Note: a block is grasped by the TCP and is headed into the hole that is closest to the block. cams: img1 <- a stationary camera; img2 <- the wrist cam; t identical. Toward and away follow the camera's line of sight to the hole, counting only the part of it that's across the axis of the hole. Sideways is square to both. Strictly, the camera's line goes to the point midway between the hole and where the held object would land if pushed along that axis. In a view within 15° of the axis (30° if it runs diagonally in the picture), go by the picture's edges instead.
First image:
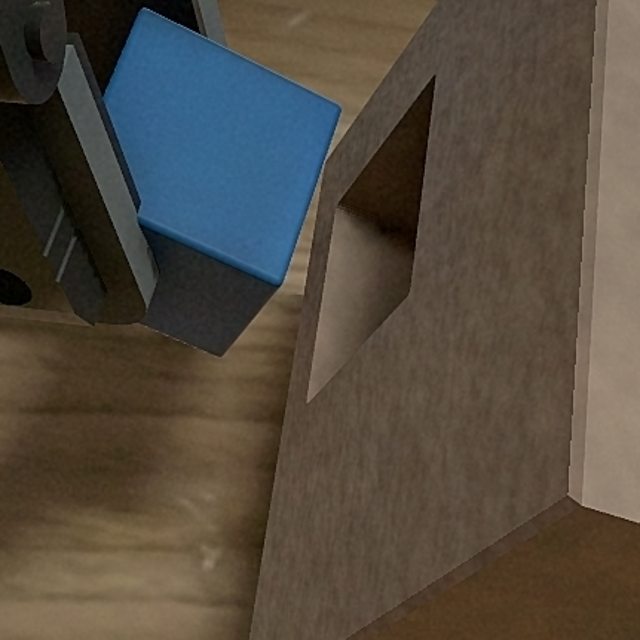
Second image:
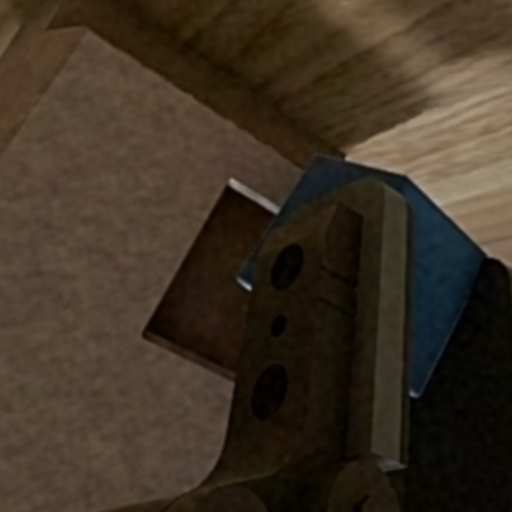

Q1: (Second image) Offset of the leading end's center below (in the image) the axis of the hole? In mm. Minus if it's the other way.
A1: -11.1

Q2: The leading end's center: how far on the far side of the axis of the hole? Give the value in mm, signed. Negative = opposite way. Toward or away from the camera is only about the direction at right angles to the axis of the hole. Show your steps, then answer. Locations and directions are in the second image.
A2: The second image: leading end at (321, 249), hole at (251, 289)
The first image: leading end at (280, 237), hole at (368, 244)
Let g be the gap along the axis, d the offset away from the second image's camera, and s the offset downward in the second image
s ≈ -11.1 mm
In the second image it looks 7.7 mm out along the axis: 0.48 g + 0.88 d + 0.06 s = 7.7
In the first image it looks 10.4 mm out along the axis: 0.96 g + 0.17 d - 0.21 s = 10.4
Solving: g = 7.4 mm, d = 5.4 mm
Answer: 5.4

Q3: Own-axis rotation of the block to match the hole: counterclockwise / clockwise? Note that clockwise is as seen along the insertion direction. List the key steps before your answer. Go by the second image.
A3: Across its leading end, its midline runs from (282, 314) to (357, 190)
Matched to the hole, that would run from (287, 317) to (352, 186)
So it's rolled about 6° clockwise
Answer: Counterclockwise

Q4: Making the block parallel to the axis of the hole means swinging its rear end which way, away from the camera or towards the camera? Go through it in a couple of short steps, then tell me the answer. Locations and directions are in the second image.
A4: Leading end at (321, 249)
20 mm back along its center line: (392, 278)
If it were straight, that would be at (381, 273)
The difference has a component of 12.1 px away from the camera
At about 5.06 px/mm, that's 12.1 / 5.06 = 2.4 mm
Its rear end leans asin(2.4 / 20) = 7° that way, so its leading end points towards the camera
Answer: Towards
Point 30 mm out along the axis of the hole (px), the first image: (115, 153)
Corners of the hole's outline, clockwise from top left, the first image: (436, 71), (409, 293), (305, 405), (336, 205)
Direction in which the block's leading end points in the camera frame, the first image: [0.88, 0.37, 0.30]
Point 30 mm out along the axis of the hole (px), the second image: (334, 336)
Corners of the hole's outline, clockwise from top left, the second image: (230, 177), (347, 249), (273, 401), (139, 336)
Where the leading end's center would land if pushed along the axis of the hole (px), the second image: (302, 242)
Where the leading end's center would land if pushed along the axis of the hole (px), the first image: (336, 257)
